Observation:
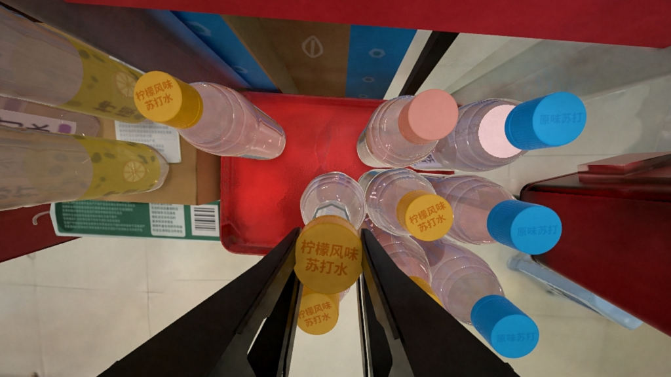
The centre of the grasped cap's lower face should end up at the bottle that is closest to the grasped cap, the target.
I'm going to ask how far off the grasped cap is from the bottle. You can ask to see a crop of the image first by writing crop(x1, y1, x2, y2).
crop(260, 150, 370, 260)
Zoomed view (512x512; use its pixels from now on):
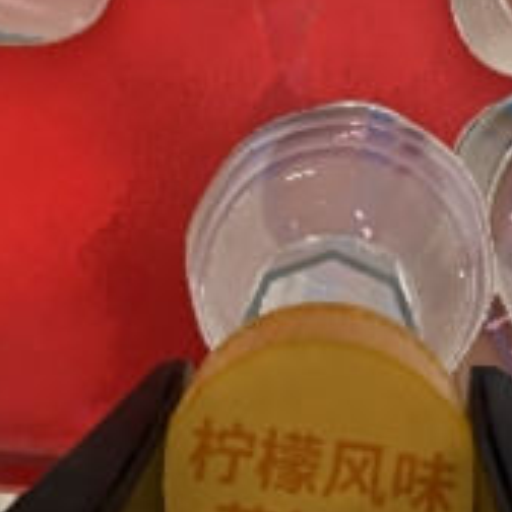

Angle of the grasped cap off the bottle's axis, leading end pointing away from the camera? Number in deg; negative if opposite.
+5

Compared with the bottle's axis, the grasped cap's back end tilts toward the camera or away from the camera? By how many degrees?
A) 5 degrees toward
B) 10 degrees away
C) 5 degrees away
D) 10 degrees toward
A

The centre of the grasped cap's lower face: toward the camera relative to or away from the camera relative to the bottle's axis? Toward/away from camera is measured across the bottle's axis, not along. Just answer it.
Away

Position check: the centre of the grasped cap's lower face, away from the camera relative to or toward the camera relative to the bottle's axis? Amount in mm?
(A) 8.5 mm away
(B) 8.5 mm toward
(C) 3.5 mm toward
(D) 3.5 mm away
D

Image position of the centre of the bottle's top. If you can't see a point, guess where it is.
(329,342)

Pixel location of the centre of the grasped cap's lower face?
(322,446)

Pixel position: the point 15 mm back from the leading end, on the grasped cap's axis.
(318,494)

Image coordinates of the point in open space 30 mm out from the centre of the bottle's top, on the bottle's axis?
(318,417)

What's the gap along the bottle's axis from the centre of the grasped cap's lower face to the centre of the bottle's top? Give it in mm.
29.0 mm

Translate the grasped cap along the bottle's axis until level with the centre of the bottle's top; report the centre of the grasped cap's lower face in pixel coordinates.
(332,367)

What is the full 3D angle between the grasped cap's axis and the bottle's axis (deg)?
5 degrees
